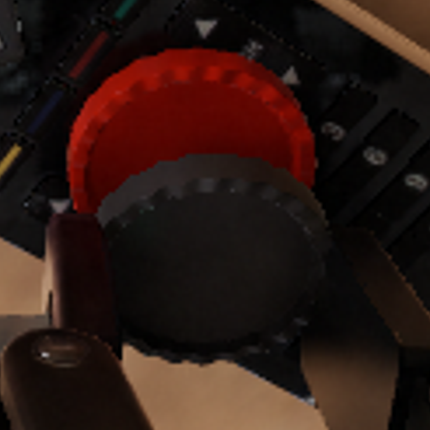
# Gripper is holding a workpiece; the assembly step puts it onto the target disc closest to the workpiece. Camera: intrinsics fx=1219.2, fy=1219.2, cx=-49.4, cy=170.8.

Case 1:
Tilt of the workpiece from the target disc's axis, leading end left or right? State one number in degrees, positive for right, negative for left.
2
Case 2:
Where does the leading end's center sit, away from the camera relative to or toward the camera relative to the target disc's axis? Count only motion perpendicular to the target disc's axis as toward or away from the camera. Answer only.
away
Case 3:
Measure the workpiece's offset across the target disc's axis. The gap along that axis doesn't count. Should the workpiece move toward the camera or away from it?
toward
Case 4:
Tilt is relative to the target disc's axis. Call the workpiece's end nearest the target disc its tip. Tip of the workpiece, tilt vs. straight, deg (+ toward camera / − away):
5°
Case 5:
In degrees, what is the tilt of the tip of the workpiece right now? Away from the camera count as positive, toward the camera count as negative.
-5°
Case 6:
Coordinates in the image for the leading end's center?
(203, 247)
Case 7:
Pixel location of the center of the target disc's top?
(192, 176)
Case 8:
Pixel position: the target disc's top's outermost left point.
(71, 202)
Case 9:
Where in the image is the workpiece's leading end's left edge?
(84, 269)
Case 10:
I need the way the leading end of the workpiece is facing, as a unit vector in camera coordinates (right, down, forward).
[0.05, -0.60, 0.80]
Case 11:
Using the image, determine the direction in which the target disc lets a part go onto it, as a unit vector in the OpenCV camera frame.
[0.05, -0.53, 0.85]
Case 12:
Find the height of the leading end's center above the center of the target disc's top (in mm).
3.9 mm
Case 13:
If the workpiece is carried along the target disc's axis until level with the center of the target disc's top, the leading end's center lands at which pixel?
(200, 231)
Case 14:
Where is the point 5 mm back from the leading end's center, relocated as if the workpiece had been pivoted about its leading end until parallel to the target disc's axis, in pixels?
(208, 269)
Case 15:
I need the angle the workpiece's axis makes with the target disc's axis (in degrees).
5°
